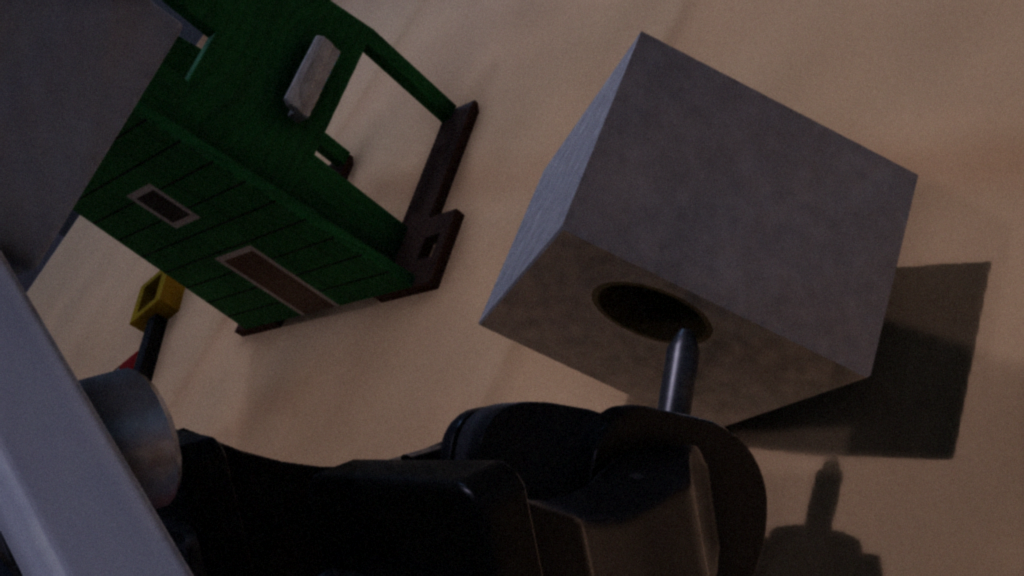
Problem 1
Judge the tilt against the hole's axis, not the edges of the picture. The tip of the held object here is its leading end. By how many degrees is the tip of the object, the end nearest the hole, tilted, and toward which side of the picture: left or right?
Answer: 9° to the left
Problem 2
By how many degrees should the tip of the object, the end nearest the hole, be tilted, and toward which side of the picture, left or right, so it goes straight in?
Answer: 9° to the right
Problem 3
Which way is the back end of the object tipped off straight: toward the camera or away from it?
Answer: The back end is tipped away from the camera.
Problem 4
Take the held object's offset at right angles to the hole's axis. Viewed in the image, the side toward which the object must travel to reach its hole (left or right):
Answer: Left
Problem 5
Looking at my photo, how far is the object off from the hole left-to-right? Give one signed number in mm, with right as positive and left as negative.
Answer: +7 mm
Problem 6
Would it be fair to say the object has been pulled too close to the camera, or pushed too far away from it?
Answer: pulled
